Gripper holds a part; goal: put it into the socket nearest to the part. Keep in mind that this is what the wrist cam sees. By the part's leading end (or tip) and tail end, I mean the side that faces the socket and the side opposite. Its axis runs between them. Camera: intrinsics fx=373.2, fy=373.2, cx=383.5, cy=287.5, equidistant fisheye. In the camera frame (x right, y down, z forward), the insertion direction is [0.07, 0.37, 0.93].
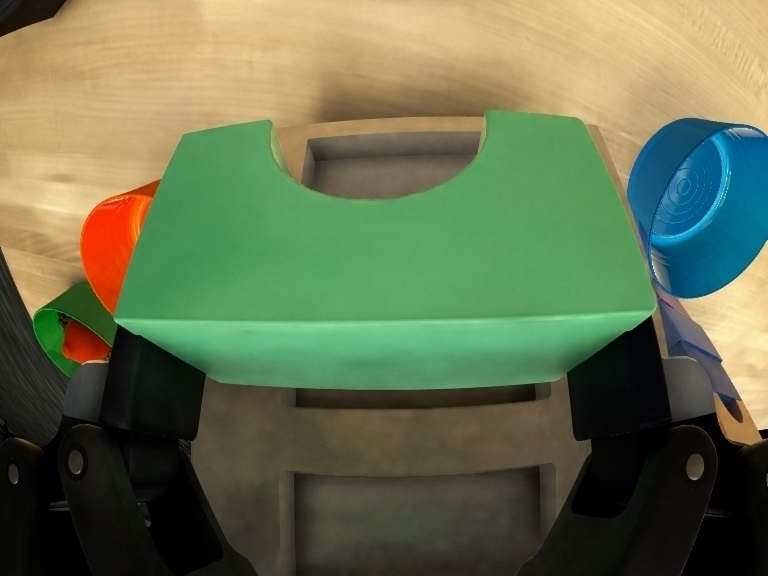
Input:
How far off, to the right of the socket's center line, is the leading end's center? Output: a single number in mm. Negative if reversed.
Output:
-7

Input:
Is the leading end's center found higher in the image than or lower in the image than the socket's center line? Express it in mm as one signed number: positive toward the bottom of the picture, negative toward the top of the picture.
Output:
-1

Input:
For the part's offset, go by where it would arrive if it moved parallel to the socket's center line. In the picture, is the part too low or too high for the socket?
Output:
It's too high in the picture.

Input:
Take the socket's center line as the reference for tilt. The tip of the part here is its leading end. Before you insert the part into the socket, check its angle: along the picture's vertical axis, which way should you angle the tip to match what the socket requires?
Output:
Up
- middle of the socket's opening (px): (415, 336)
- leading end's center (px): (386, 304)
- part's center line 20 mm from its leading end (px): (379, 258)
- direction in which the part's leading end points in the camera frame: [0.06, 0.45, 0.89]
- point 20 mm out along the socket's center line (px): (416, 315)
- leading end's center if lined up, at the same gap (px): (417, 310)
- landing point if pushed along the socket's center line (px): (391, 332)
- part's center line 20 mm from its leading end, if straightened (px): (379, 267)
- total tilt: 5°
